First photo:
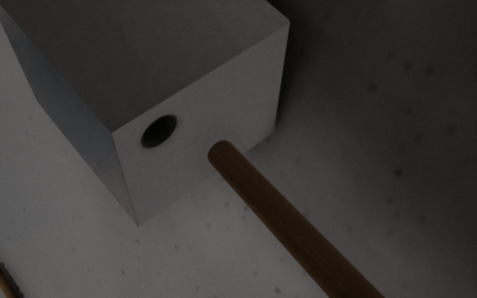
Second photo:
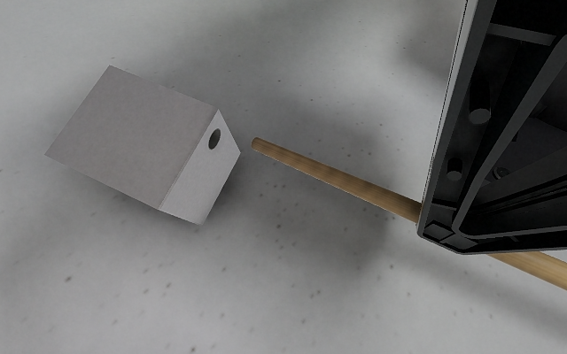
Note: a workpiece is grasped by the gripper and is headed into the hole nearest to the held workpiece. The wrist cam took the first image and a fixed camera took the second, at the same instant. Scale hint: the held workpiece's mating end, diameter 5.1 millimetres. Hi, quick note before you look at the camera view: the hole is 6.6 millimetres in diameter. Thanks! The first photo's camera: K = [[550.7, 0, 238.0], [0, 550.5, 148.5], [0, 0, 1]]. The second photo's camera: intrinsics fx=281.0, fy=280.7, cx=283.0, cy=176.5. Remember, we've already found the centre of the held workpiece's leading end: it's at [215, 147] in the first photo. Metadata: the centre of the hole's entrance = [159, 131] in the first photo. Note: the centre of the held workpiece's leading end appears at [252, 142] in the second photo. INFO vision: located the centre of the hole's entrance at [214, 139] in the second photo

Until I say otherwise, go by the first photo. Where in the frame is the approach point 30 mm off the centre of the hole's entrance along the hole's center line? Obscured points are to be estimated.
[288, 272]
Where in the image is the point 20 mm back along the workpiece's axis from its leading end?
[311, 249]
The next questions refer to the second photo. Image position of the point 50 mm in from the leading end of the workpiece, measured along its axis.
[404, 206]
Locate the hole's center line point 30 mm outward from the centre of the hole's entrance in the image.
[303, 176]
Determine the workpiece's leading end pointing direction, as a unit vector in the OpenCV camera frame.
[-0.90, -0.40, 0.16]
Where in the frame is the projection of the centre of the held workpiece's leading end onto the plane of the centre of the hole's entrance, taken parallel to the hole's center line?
[224, 130]
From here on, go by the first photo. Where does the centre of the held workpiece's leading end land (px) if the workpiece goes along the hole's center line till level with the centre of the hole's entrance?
[172, 103]
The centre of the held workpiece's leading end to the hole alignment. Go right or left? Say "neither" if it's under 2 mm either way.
Left
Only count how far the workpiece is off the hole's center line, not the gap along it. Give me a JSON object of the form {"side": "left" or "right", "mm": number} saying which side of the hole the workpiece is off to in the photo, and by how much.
{"side": "right", "mm": 4.6}
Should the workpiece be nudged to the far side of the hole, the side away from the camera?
Yes
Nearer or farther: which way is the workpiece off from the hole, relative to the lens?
Nearer
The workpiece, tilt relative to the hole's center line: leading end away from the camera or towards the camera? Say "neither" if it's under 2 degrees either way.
neither
